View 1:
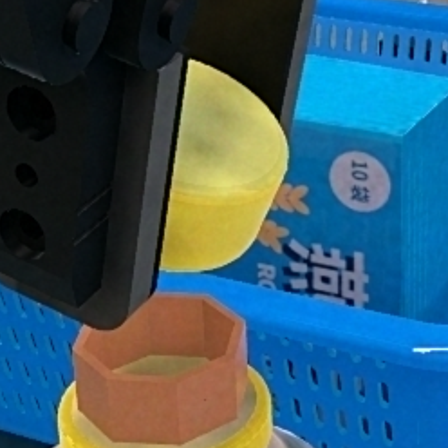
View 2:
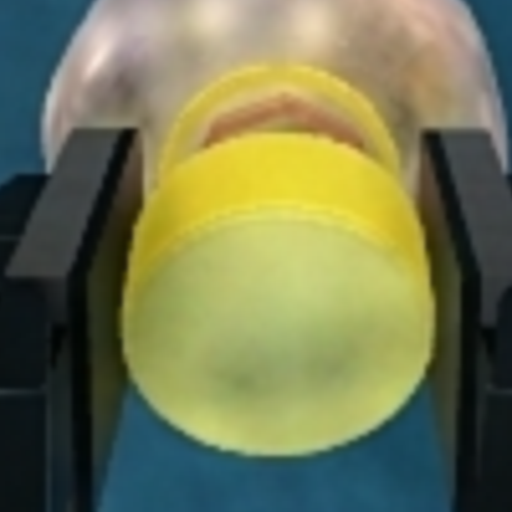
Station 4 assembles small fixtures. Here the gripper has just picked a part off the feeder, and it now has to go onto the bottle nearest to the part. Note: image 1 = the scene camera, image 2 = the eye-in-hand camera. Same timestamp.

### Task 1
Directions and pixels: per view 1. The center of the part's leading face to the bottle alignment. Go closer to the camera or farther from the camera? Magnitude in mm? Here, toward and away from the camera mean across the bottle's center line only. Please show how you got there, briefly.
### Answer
Leading end at (150,197), bottle at (159,334)
Gap along the axis ≈ 21.3 mm
Pushed straight on, it lands at (160,336)
Its miss has a component of 2.0 px closer to the camera
Scale that way ≈ 3.94 px/mm
Offset = 2.0 / 3.94 = 0.5 mm
=> farther, 0.5 mm
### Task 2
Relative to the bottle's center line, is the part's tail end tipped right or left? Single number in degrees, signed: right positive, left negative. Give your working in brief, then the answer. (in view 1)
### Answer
Leading end at (150,197)
10 mm back along its center line: (173,139)
If it were straight, that would be at (145,127)
The difference has a component of 27.2 px right
At about 7.85 px/mm, that's 27.2 / 7.85 = 3.5 mm
Its tail end leans asin(3.5 / 10) = 20° that way, so its leading end points left
=> 20
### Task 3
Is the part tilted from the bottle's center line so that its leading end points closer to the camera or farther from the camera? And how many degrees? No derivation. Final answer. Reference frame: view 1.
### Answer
farther, 14°
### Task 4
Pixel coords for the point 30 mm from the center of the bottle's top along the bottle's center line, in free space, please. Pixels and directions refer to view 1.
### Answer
(146,135)
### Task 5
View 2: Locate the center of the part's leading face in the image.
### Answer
(278,250)
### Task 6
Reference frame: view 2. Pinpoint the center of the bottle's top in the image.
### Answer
(280,207)
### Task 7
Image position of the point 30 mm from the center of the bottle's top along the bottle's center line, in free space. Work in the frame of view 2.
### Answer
(283,267)
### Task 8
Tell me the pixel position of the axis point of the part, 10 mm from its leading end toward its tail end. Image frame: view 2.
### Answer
(278,315)
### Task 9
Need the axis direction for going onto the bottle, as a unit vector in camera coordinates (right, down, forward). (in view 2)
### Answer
[-0.05, 0.01, 1.00]
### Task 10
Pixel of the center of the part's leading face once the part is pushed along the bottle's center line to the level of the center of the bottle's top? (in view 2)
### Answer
(276,210)
